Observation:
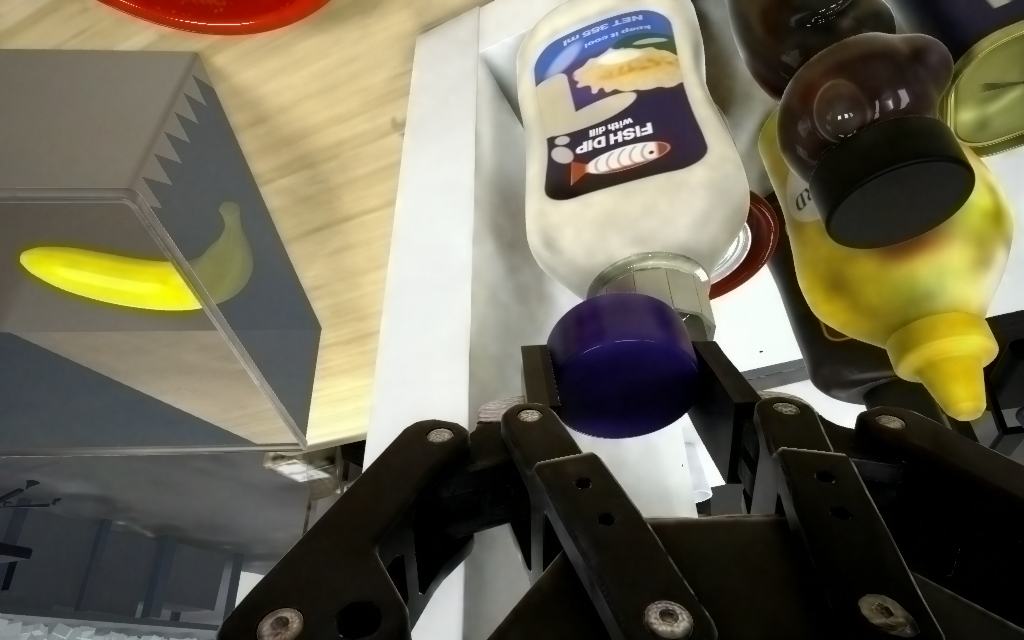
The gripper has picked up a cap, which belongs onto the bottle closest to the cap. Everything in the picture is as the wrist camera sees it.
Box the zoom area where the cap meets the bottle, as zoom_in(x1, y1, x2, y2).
zoom_in(360, 100, 790, 530)
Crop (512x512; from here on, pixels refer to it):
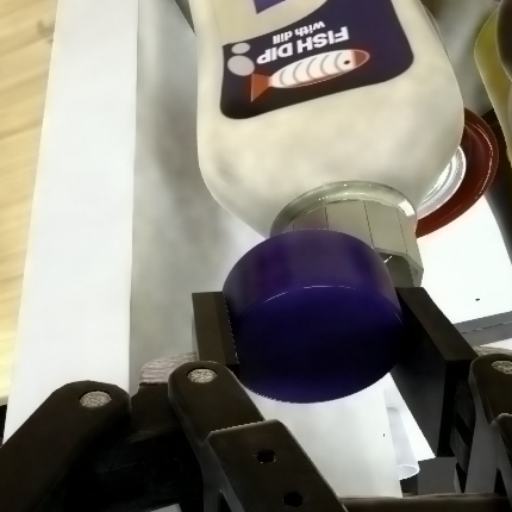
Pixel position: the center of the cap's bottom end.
(303, 293)
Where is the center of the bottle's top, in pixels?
(351, 287)
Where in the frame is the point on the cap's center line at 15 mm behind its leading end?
(313, 341)
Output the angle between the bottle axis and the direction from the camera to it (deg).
60°
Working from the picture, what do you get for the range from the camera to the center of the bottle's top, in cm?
18.9 cm
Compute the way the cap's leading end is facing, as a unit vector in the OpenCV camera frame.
[-0.03, -0.68, 0.73]
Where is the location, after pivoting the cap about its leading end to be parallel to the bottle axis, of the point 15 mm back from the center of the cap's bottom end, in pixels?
(311, 350)
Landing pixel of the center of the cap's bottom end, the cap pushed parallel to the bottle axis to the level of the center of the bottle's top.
(299, 266)
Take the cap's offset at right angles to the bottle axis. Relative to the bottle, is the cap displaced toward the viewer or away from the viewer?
Toward the viewer
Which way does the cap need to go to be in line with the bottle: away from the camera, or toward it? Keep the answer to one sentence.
It needs to go away from the camera.
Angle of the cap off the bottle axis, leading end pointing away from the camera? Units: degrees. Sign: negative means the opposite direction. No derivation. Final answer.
13
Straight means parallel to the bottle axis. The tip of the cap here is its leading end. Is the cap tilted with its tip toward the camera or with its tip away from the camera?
It's tilted 13° with its tip away from the camera.
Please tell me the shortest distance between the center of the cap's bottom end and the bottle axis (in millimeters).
18.1 mm
